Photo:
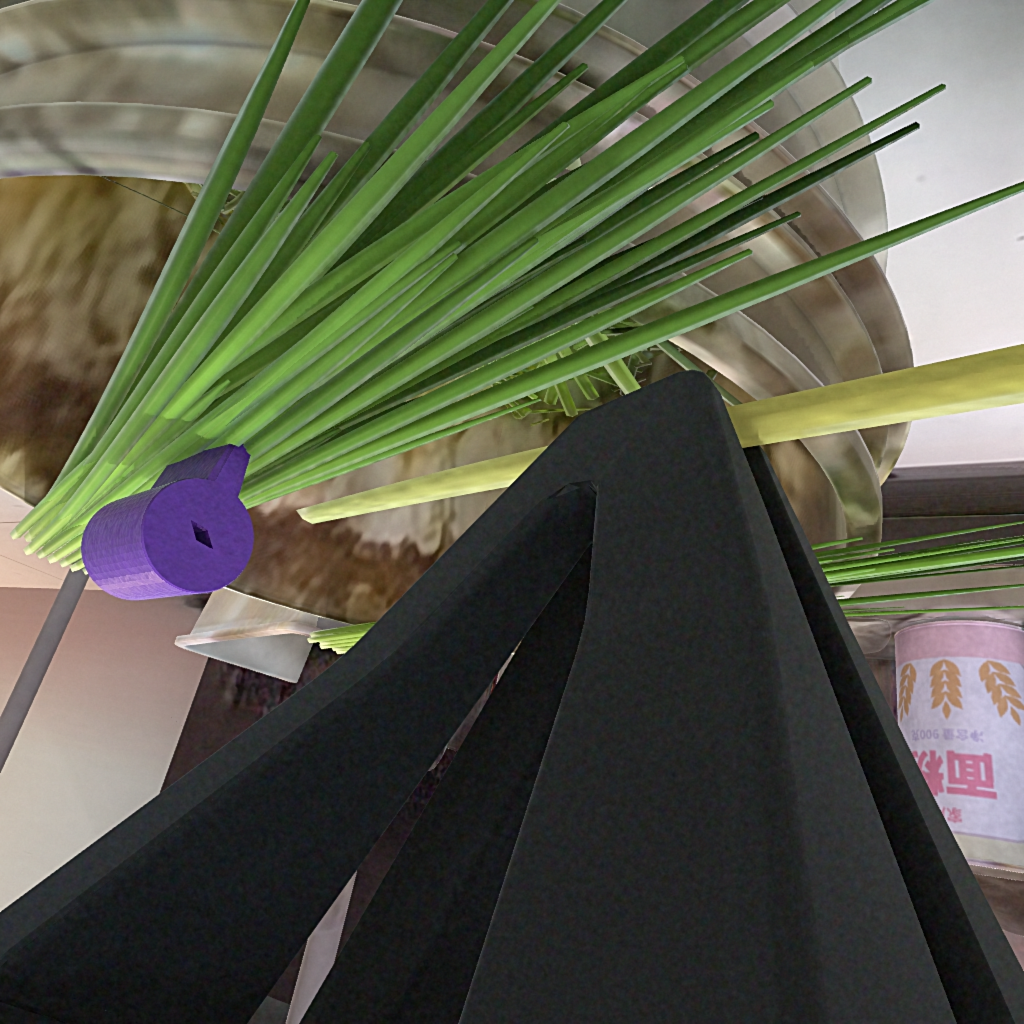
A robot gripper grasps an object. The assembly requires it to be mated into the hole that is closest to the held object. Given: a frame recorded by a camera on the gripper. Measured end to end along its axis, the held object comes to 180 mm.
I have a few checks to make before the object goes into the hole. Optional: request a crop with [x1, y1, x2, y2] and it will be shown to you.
[130, 380, 460, 710]
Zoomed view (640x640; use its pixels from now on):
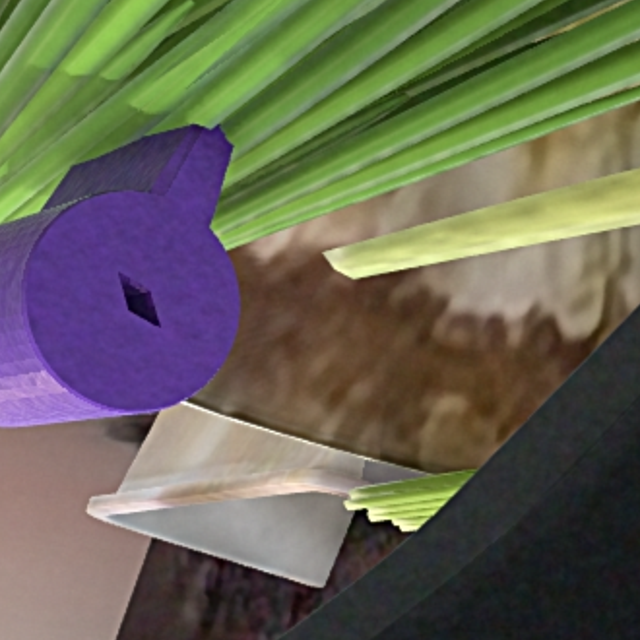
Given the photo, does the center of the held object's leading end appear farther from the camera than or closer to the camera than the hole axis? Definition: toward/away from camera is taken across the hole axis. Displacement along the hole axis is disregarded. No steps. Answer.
Farther
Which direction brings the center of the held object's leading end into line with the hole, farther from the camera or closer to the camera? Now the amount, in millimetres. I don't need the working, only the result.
3.1 mm closer
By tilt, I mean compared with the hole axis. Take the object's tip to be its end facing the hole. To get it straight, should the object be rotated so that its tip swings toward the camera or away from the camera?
Toward the camera
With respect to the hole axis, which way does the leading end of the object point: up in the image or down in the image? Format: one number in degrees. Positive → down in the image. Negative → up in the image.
-1
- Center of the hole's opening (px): (139, 300)
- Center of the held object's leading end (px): (334, 266)
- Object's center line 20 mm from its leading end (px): (428, 249)
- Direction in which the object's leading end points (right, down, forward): [-0.63, 0.08, 0.77]
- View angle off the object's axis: 23°
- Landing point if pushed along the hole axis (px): (166, 301)
